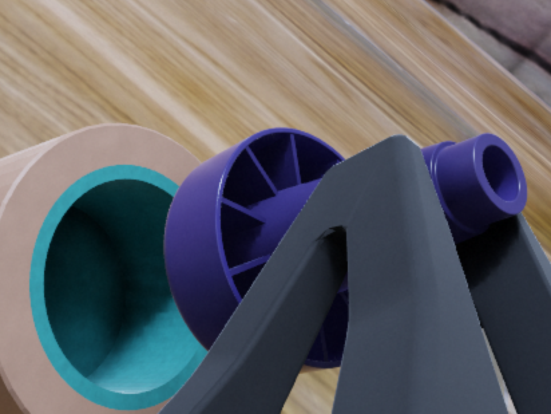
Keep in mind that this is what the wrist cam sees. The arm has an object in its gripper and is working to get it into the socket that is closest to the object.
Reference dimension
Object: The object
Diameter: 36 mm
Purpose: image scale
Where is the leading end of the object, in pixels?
(245, 264)

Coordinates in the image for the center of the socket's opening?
(134, 282)

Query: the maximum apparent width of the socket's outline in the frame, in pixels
214 px

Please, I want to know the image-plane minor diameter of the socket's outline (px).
168 px

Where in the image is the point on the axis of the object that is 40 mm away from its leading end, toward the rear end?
(438, 195)

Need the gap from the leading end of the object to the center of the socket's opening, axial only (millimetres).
31.6 mm

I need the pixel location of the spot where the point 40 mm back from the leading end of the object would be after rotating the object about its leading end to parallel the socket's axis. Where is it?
(453, 234)

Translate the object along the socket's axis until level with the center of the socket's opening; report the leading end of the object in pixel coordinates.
(131, 280)

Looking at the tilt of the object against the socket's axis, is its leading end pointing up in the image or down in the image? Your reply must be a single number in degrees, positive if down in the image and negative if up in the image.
7.4

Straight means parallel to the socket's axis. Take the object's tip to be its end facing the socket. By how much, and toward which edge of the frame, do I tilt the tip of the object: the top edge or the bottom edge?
7.4° toward the top edge

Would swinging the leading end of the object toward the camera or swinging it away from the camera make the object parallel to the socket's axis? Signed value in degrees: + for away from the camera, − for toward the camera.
-1.4

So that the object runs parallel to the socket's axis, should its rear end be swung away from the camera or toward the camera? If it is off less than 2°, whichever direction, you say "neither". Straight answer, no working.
neither

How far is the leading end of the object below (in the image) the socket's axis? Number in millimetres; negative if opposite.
-0.4
